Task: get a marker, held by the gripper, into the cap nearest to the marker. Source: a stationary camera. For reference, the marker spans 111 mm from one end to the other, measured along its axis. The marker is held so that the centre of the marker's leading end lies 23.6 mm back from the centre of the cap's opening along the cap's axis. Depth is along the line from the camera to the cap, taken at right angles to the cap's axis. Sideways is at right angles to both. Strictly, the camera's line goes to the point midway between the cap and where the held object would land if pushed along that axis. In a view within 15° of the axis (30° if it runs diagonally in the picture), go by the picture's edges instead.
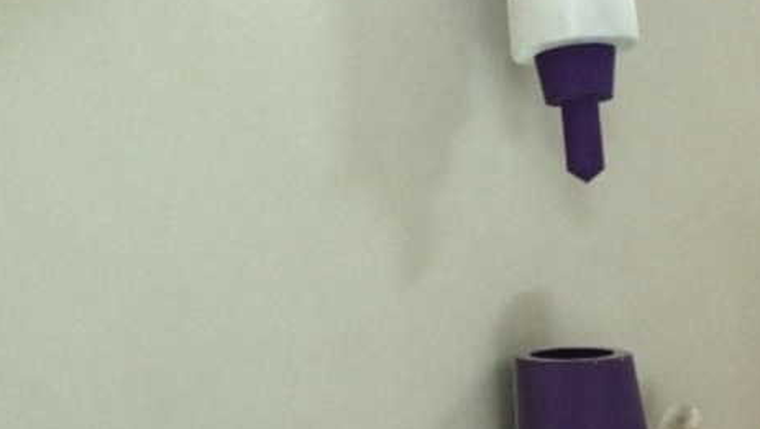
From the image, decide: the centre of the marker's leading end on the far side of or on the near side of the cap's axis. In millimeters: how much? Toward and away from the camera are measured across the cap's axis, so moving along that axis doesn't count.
Near side, 1.0 mm
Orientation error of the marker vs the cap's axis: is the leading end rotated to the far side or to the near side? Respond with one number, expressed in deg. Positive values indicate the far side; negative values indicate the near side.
-4
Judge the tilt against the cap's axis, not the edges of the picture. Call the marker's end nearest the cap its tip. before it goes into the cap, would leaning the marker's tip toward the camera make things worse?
yes
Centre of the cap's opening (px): x=571, y=353
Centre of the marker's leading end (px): x=587, y=183
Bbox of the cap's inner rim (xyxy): [529, 348, 614, 359]
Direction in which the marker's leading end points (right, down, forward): [0.03, 0.99, -0.16]
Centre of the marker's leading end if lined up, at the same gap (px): x=551, y=187
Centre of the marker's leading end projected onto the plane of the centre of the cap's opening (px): x=608, y=353
